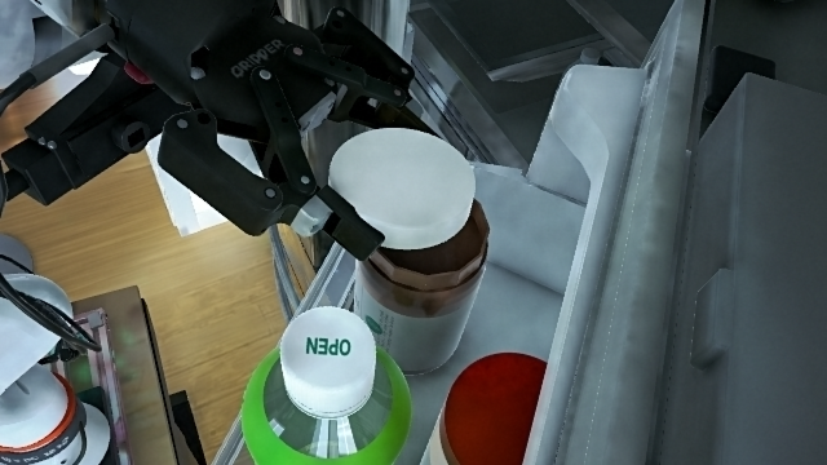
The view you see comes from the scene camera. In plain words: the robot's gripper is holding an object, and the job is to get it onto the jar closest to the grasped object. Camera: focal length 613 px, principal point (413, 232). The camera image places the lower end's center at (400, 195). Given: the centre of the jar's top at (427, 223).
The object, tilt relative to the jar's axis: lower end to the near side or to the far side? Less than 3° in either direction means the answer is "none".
Near side
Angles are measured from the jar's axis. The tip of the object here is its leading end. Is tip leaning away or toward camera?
toward
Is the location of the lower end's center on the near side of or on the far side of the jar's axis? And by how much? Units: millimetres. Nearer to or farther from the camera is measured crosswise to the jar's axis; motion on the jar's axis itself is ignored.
Far side, 4 mm
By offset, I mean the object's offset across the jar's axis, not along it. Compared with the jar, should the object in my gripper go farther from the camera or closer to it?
It should go closer to the camera.
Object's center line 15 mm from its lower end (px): (403, 174)
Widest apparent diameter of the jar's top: 125 px
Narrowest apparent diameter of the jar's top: 98 px
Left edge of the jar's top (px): (365, 213)
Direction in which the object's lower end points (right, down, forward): [-0.13, 0.67, 0.73]
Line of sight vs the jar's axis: 37°
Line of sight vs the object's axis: 46°
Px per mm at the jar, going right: 1.9
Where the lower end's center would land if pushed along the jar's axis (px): (397, 213)
